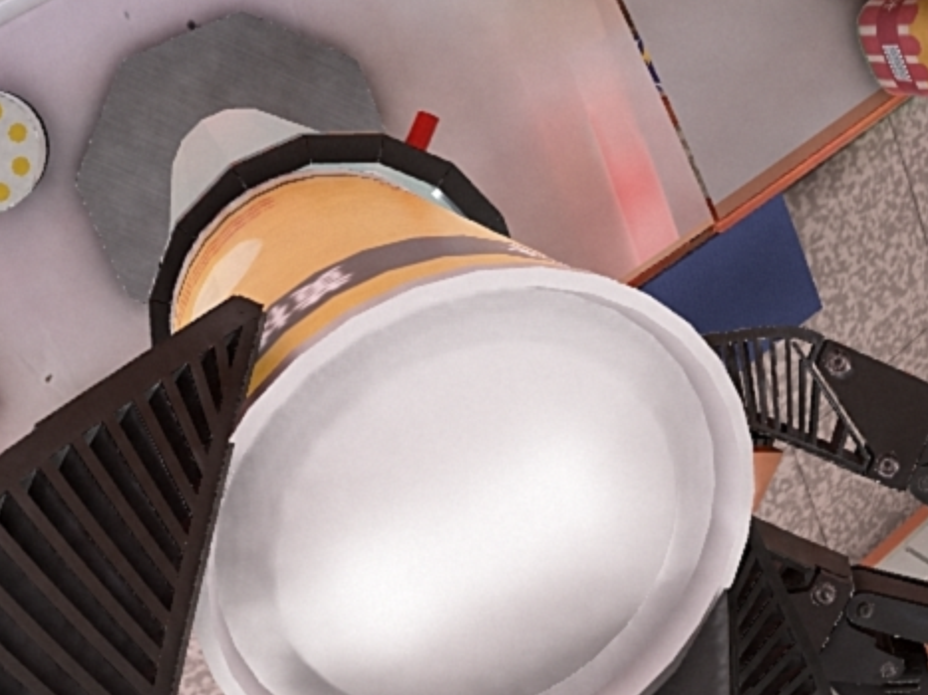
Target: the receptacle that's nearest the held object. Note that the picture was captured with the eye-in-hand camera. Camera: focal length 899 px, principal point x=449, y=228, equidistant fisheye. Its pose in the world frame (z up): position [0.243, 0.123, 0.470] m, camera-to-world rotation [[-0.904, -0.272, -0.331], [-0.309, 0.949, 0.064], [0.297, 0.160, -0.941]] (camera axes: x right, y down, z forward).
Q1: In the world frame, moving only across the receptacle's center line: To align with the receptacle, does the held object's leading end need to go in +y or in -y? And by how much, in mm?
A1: 0.5 mm +y
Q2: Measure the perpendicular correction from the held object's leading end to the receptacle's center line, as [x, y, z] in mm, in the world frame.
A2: [-4.7, 0.5, 0.0]
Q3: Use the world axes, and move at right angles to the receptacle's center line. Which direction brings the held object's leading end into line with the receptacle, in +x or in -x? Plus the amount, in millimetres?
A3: 4.7 mm -x
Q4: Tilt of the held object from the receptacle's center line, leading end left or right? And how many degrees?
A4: 1° left
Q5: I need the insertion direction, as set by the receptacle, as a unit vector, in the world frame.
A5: [0.00, 0.00, -1.00]
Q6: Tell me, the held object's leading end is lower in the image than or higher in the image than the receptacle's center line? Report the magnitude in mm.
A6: 2.0 mm higher
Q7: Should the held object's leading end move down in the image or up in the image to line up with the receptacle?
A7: down
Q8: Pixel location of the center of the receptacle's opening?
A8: x=346, y=328
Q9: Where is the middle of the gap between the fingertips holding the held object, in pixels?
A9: x=464, y=413
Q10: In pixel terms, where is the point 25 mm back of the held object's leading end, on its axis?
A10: x=355, y=363
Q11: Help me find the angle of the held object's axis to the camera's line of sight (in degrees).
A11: 19
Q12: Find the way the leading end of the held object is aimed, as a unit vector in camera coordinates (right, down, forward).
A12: [-0.31, -0.16, 0.94]
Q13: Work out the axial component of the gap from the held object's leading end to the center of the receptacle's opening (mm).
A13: 3.5
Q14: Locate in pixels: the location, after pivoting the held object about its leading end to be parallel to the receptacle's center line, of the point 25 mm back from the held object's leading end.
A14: x=353, y=363
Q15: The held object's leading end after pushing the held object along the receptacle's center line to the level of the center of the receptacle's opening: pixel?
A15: x=324, y=320
